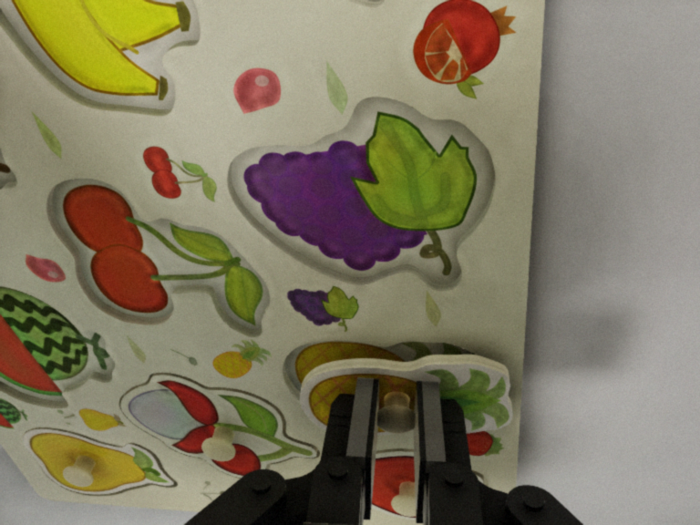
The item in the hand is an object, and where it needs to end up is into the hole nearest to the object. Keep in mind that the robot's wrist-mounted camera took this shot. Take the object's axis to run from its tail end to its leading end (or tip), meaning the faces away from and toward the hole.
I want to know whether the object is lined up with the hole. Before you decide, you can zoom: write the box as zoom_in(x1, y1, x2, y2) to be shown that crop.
zoom_in(180, 95, 610, 525)
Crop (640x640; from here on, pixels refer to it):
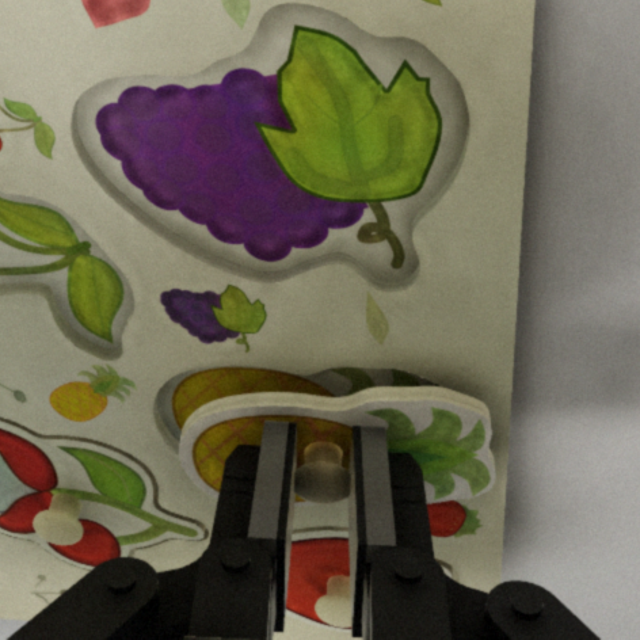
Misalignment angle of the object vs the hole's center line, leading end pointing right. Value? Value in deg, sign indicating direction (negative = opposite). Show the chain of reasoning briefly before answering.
Leading end at x=334, y=446
10 mm back along its center line: x=333, y=485
If it were straight, that would be at x=330, y=484
The difference has a component of 3.4 px right
At about 4.8 px/mm, that's 3.4 / 4.8 = 0.7 mm
Its tail end leans asin(0.7 / 10) = 4° that way, so its leading end points left
=> -4
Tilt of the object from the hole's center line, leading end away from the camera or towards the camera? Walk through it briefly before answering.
Leading end at x=334, y=446
10 mm back along its center line: x=333, y=485
If it were straight, that would be at x=330, y=484
The difference has a component of 0.9 px away from the camera
At about 2.9 px/mm, that's 0.9 / 2.9 = 0.3 mm
Its tail end leans asin(0.3 / 10) = 2° that way, so its leading end points towards the camera
=> towards
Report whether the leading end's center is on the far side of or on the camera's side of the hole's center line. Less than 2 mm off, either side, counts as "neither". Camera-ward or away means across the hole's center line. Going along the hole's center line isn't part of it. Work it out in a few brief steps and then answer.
Leading end at x=334, y=446, hole at x=302, y=424
Gap along the axis ≈ 7.3 mm
Pushed straight in, it lands at x=337, y=420
Its miss has a component of 9.1 px towards the camera
Scale that way ≈ 2.89 px/mm
Offset = 9.1 / 2.89 = 3.1 mm
=> camera's side
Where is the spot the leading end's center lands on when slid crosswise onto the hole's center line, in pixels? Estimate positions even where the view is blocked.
x=299, y=450
